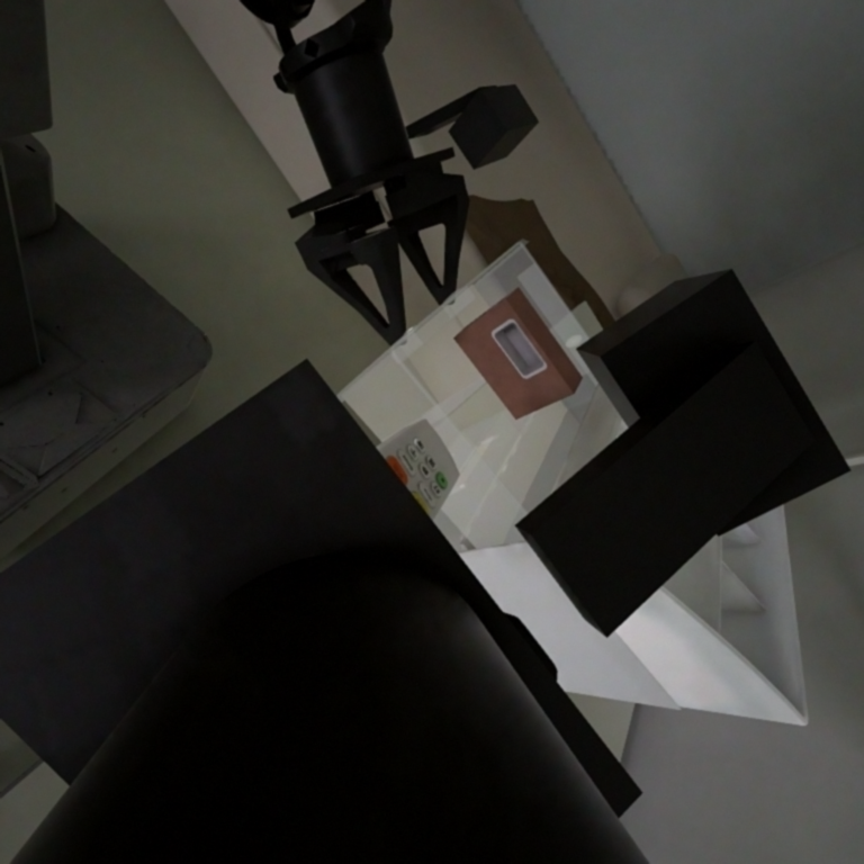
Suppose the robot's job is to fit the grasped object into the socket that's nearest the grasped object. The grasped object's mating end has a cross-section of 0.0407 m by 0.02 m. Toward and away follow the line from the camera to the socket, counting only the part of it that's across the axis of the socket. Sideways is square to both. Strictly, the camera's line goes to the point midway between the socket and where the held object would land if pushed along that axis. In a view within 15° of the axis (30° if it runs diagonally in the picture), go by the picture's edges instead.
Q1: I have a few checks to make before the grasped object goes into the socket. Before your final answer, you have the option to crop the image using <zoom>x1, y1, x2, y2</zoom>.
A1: <zoom>330, 260, 640, 570</zoom>
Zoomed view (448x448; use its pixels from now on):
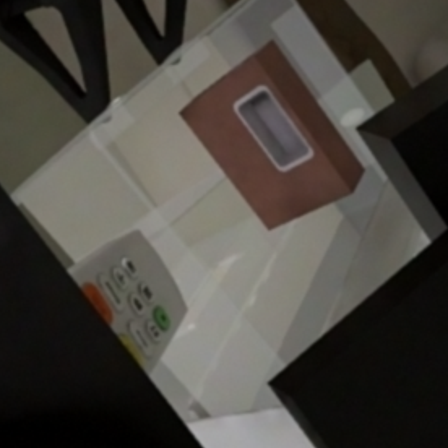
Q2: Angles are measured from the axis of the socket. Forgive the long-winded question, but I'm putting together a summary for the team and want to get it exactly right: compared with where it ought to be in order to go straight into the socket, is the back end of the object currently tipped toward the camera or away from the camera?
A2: Toward
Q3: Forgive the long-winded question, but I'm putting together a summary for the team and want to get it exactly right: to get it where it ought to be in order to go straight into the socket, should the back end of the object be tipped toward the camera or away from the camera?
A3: Away
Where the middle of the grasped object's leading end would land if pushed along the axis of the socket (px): (269, 127)
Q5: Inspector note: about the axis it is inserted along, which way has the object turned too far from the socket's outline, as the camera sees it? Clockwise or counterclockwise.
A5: clockwise
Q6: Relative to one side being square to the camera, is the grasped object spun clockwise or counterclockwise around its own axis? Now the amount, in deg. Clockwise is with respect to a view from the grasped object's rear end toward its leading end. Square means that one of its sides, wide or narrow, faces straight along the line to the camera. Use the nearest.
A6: Clockwise, 21°
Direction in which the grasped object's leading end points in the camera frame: [0.45, -0.46, 0.77]
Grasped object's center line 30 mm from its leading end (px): (112, 314)
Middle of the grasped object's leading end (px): (150, 273)
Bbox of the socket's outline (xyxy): [235, 88, 311, 168]
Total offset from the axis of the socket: 2 mm
